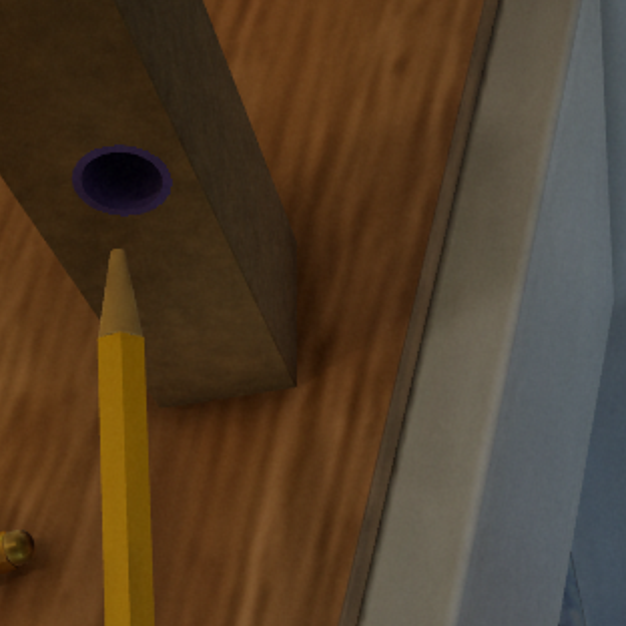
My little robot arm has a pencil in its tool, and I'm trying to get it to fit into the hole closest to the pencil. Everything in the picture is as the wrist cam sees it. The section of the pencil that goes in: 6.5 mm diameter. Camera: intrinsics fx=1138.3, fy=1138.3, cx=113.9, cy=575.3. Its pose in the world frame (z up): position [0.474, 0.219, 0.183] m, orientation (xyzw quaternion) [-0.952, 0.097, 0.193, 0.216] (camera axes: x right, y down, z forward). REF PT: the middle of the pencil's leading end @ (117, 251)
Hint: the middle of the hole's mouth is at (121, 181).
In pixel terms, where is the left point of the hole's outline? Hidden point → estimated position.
(80, 178)

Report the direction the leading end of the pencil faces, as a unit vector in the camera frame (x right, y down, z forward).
[-0.03, -0.97, 0.24]

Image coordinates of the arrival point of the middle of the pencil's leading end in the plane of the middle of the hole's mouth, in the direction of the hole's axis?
(122, 189)

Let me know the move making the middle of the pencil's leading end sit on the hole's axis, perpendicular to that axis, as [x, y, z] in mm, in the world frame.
[0.6, -0.1, 1.6]

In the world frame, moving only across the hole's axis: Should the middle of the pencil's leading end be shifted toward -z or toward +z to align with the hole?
+z

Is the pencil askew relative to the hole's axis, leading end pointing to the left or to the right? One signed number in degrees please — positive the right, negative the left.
-6

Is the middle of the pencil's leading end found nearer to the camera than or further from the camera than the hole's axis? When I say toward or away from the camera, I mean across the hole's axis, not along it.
further

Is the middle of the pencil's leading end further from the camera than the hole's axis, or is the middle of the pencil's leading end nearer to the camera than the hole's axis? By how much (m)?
0.002 m further

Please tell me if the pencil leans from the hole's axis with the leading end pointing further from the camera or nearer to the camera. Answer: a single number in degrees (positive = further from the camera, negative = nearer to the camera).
-9

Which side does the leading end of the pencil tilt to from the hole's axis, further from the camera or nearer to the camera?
nearer
